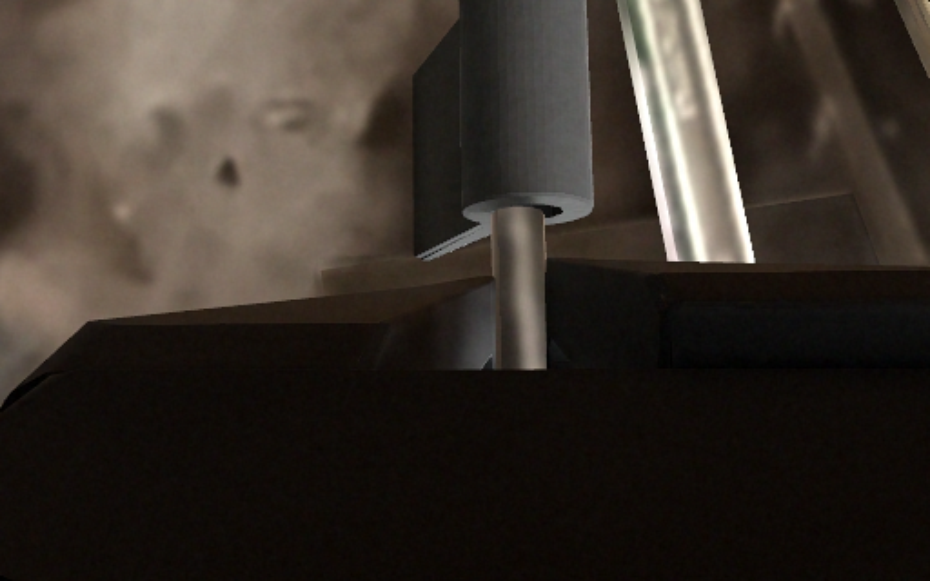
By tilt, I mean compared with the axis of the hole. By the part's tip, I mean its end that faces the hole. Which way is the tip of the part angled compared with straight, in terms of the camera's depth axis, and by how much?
Away from the camera, 5°

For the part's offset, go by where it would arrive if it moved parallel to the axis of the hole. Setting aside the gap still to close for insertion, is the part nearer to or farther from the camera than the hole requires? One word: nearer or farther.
nearer

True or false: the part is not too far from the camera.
True

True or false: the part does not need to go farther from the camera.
False

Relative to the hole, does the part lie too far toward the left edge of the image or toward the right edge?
It lies too far toward the left edge.

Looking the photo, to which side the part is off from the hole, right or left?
Left
